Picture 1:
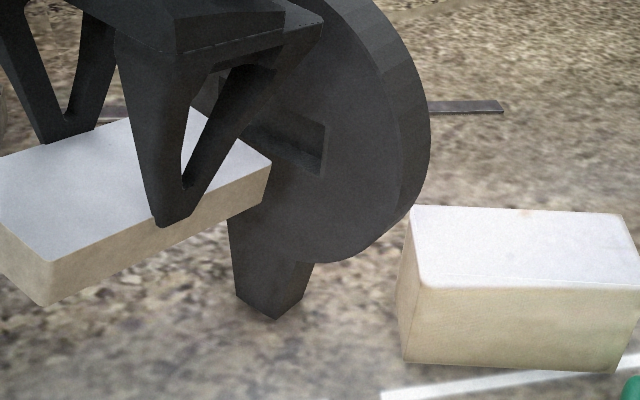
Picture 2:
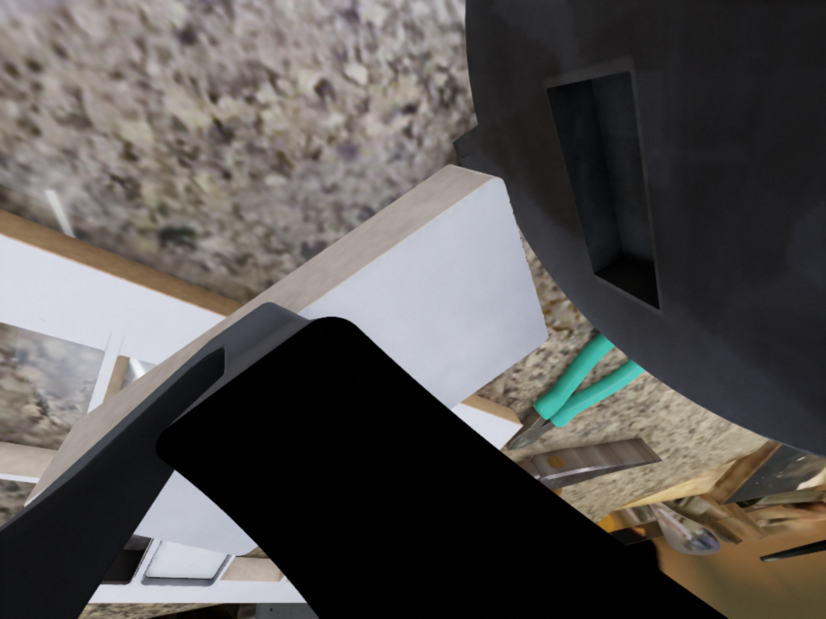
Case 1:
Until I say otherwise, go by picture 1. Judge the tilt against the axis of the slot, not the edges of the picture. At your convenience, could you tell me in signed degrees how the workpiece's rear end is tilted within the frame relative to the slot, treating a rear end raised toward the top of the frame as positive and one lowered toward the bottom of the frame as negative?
+6°

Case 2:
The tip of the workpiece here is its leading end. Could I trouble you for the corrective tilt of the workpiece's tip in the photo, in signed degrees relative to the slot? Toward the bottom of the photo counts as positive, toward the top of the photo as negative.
-6°

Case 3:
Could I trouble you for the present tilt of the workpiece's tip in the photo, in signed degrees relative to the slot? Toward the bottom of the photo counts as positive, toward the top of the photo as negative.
+6°

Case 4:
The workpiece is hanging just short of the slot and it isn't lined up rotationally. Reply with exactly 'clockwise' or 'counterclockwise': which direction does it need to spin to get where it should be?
counterclockwise

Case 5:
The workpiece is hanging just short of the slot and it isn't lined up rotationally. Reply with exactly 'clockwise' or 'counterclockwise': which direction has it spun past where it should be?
clockwise

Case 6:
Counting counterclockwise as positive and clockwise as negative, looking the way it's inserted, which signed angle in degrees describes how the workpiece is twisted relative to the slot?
-7°

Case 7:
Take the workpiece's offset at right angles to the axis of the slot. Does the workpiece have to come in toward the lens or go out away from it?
in

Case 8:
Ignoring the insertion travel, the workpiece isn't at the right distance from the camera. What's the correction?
Bring it closer to the camera.

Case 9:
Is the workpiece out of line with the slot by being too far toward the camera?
No

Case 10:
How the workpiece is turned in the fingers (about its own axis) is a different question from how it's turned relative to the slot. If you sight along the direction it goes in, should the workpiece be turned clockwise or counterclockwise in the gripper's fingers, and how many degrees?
Counterclockwise, 5 degrees

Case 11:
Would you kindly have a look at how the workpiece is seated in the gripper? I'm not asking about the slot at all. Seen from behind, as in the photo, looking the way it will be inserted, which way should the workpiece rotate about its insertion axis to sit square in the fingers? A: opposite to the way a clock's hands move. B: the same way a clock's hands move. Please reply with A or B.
A

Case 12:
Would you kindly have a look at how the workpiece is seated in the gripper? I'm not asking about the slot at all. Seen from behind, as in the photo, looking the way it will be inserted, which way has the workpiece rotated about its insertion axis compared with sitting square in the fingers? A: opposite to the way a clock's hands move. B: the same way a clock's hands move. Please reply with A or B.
B

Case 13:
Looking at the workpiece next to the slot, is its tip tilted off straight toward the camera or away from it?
Its tip is tilted off away from the camera.

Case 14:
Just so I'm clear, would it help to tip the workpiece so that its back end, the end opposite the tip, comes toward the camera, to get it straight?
No

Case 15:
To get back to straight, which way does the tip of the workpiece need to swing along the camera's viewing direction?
Toward the camera
